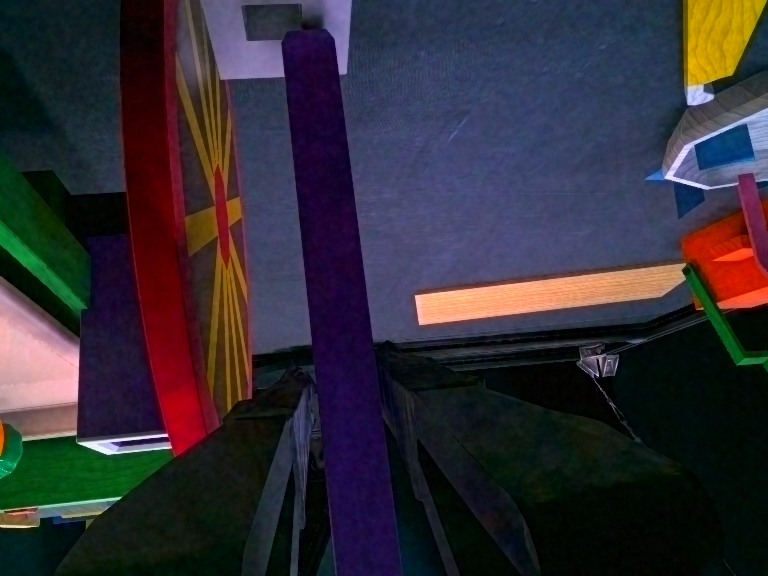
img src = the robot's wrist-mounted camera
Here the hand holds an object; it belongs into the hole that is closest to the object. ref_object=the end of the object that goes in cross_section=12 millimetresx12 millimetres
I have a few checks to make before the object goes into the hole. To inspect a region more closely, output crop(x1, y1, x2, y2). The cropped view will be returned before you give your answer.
crop(150, 0, 440, 290)
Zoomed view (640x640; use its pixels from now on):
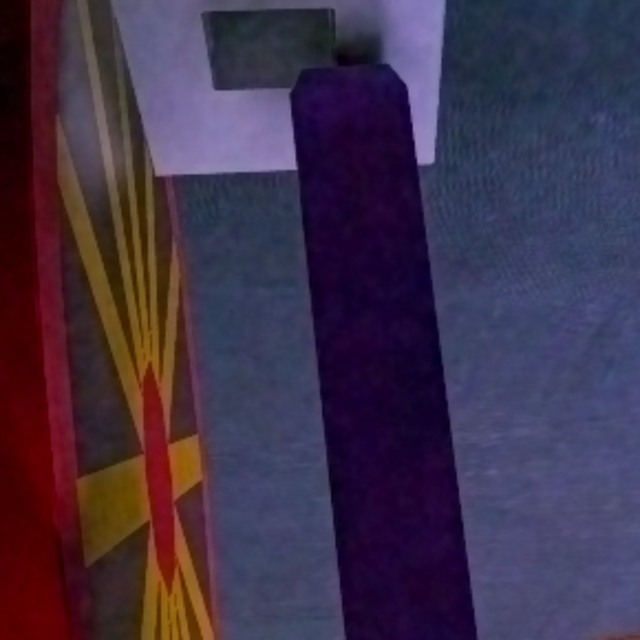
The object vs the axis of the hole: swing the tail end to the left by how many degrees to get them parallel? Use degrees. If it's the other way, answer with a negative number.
1
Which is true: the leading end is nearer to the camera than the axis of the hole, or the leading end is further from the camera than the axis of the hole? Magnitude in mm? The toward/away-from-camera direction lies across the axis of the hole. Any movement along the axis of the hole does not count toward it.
3.3 mm further
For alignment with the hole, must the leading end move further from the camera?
No
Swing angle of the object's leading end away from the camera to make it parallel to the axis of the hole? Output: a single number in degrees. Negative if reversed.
-2
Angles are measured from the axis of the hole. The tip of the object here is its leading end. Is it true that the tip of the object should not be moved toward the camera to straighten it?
No
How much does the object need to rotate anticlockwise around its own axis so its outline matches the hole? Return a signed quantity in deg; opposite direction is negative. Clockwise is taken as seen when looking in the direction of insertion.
-1
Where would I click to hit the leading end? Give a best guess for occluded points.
(347, 91)
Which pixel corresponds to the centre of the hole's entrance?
(272, 50)
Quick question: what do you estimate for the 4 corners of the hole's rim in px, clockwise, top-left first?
(200, 11), (334, 7), (337, 86), (213, 90)
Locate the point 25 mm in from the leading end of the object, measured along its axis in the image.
(371, 303)
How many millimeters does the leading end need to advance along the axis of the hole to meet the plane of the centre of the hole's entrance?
2.9 mm
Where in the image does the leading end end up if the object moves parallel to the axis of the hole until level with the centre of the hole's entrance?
(344, 67)
